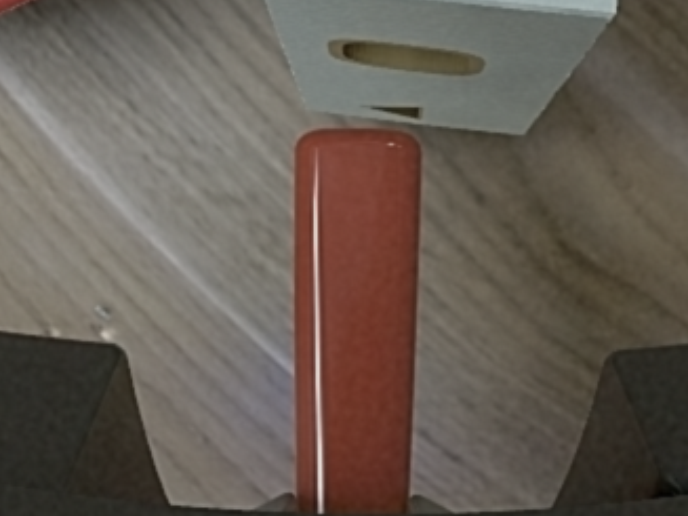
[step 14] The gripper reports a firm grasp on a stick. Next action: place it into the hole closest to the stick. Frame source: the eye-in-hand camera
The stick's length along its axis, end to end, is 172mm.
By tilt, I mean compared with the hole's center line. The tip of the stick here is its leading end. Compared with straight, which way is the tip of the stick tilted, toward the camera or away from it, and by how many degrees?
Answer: Away from the camera, 2.6°
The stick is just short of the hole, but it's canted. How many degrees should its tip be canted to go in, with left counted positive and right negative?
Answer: -6.9°
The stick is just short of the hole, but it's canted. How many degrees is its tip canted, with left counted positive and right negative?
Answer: +6.9°
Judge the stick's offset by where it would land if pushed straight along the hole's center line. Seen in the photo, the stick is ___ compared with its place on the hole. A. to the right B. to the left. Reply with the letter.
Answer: B
